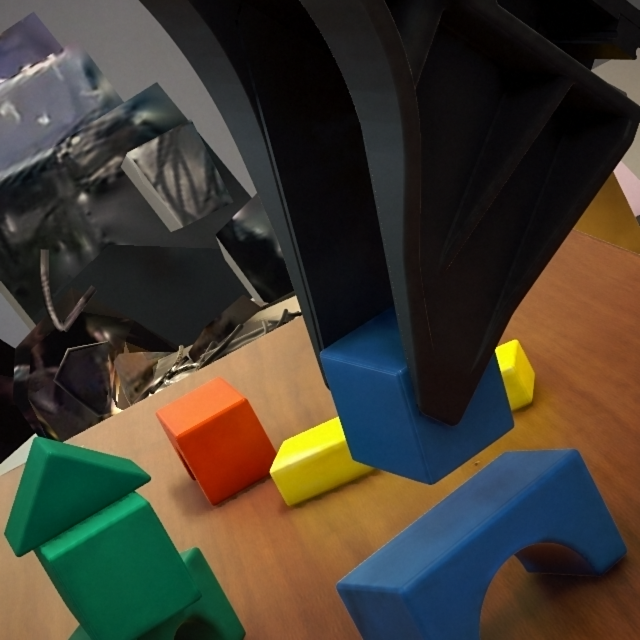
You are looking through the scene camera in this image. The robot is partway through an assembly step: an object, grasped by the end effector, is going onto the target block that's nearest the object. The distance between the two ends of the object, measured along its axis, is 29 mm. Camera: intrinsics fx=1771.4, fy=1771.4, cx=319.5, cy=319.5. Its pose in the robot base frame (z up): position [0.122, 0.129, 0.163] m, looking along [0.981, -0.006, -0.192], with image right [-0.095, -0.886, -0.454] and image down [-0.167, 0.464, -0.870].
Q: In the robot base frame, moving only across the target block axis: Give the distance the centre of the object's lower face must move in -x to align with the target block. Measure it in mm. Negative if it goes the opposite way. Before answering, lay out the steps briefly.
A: Move right ≈ -2.9 mm, along [-0.03, -1.00, 0.00]
Move away from the camera ≈ -2.7 mm, along [1.00, -0.03, 0.00]
x: -2.9 × -0.03 + -2.7 × 1.0 = -2.6 mm
=> 2.6

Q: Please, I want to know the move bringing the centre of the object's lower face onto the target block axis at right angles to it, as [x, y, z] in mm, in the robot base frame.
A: [-2.6, 2.9, 0.0]

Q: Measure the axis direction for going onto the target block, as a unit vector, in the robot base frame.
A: [0.00, 0.00, -1.00]

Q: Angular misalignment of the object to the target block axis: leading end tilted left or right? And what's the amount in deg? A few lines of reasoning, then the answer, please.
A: Leading end at [433, 444]
10 mm back along its center line: [422, 407]
If it were straight, that would be at [414, 407]
The difference has a component of 7.4 px right
At about 4.33 px/mm, that's 7.4 / 4.33 = 1.7 mm
Its upper end leans asin(1.7 / 10) = 10° that way, so its leading end points left
=> Left, 10°

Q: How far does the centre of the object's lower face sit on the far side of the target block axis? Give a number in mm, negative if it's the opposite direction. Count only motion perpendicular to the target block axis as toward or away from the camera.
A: 2.7

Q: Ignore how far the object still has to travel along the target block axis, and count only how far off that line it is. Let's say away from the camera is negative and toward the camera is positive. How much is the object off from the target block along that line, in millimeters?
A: -2.7 mm

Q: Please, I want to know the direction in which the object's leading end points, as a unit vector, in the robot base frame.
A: [0.20, 0.16, -0.96]

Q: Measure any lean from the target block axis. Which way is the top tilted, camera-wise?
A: Toward the camera.

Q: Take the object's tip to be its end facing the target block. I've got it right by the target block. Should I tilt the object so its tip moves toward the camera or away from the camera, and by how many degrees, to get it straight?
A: Tip toward the camera, 12°
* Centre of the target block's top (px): [456, 514]
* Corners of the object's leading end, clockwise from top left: [350, 461], [434, 404], [518, 426], [432, 488]
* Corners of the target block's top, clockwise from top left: [331, 584], [504, 449], [579, 445], [401, 589]
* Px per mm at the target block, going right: 4.3
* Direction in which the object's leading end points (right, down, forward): [0.27, 0.88, 0.39]
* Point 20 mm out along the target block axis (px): [418, 441]
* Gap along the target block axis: 16.8 mm
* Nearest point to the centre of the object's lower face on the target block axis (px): [424, 453]
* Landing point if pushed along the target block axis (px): [465, 505]
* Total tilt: 15°
